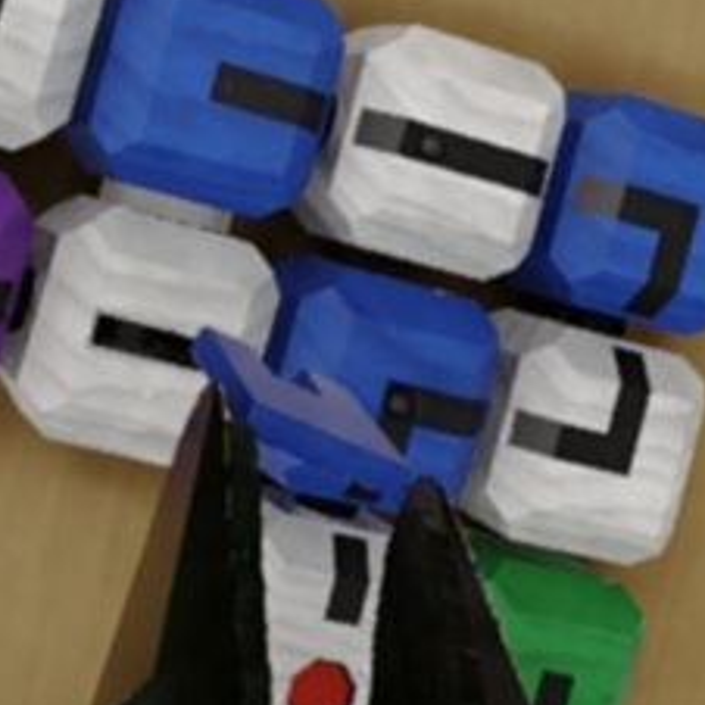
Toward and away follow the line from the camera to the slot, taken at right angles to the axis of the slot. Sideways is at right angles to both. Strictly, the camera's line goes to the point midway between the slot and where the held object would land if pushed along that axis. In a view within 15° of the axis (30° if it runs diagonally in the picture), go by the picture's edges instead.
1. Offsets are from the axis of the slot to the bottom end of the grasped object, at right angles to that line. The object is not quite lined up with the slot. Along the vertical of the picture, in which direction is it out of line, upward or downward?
Upward

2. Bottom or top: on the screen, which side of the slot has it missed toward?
top

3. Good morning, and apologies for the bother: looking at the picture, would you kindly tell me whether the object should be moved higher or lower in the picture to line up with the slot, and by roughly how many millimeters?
Lower, by 4.0 mm

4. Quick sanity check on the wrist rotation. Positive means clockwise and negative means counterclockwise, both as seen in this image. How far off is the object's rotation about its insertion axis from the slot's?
8.9°

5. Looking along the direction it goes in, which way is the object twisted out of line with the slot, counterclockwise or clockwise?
It's twisted 8.9° clockwise out of line.

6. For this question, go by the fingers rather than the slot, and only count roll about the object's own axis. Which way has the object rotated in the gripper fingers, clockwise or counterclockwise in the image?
Clockwise

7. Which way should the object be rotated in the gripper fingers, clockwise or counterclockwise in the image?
Counterclockwise

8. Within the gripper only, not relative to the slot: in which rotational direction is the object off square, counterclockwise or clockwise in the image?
Clockwise

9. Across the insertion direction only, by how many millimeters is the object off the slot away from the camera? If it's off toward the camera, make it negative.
-4.0 mm

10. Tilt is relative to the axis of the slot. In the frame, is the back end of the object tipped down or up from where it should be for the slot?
down

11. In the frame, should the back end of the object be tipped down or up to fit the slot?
up
